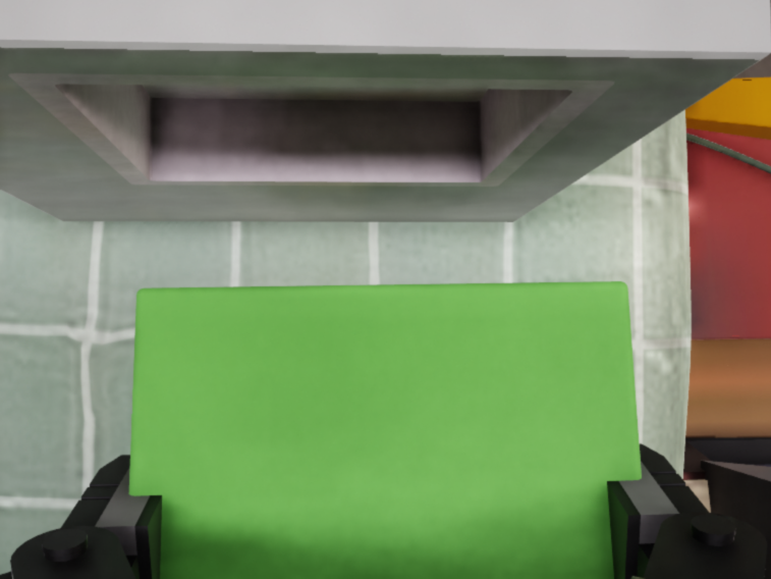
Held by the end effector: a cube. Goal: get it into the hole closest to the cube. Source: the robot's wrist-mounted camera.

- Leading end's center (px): (378, 322)
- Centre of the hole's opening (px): (319, 144)
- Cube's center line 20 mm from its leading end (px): (380, 436)
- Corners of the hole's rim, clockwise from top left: (52, 83), (573, 90), (483, 182), (149, 180)
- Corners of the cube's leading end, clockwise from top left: (134, 283), (629, 279), (535, 347), (211, 351)
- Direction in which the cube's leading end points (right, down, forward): [-0.02, -0.98, 0.21]
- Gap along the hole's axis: 31.1 mm
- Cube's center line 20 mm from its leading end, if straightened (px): (379, 435)
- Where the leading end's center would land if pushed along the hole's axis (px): (377, 150)
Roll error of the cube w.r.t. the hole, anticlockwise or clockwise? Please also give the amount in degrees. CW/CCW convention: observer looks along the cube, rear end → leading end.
2 deg anticlockwise
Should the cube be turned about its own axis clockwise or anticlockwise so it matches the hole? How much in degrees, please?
2 deg clockwise
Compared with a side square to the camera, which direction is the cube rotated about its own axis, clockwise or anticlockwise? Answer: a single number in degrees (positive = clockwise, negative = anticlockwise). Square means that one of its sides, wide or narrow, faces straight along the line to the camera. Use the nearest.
2
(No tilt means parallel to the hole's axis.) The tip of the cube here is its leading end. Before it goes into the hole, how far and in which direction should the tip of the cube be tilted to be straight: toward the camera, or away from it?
8° toward the camera
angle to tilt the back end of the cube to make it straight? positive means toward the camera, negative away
-8°
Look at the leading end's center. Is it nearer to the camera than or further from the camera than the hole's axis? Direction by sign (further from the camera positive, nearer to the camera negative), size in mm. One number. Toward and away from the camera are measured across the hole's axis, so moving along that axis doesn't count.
4.6
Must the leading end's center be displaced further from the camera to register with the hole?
No
